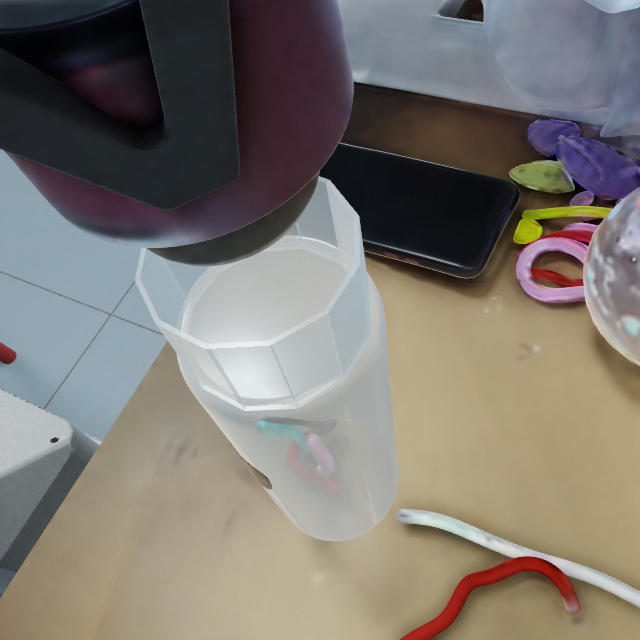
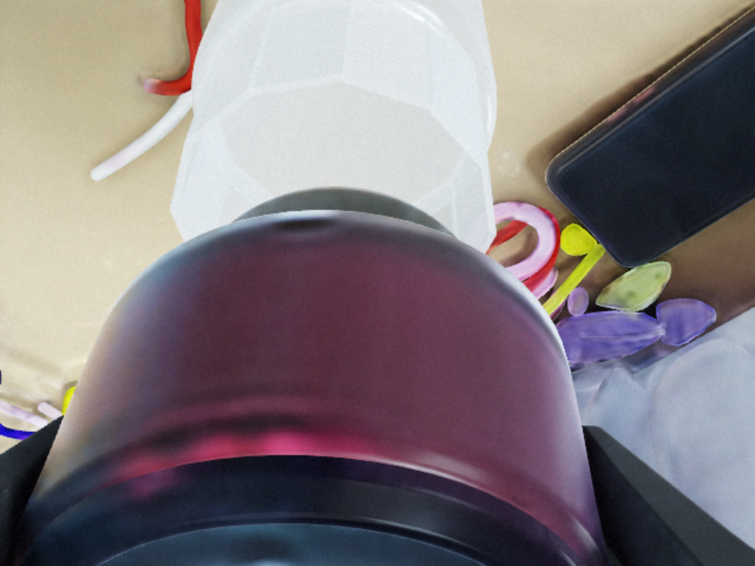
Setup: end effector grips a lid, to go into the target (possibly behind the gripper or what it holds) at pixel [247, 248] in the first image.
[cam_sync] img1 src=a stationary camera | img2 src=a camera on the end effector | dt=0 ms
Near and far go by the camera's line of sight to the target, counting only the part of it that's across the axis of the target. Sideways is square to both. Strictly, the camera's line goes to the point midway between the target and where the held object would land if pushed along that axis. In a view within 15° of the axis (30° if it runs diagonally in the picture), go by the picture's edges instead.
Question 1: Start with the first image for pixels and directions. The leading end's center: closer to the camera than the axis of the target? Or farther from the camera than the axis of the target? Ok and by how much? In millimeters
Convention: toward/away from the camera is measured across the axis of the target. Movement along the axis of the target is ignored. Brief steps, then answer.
The first image: leading end at (226, 190), target at (247, 248)
The second image: leading end at (343, 294), target at (333, 222)
Let g be the gap along the axis, d the offset away from the first image's camera, and s the offset to the right in the first image
s ≈ 0.5 mm
In the first image it looks 14.8 mm out along the axis: 0.65 g + 0.76 d = 14.8
In the second image it looks 2.9 mm across the axis (right is positive): 0.99 d + 0.15 s = 2.9
Solving: g = 19.4 mm, d = 2.9 mm
Answer: farther, 2.9 mm
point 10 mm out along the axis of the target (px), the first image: (238, 224)
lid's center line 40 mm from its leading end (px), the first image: (156, 48)
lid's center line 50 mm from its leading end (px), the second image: (320, 550)
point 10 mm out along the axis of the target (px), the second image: (330, 256)
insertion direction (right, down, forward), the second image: [0.02, -0.68, 0.74]
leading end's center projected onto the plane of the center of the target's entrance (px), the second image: (348, 224)
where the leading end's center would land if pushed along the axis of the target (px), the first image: (246, 240)
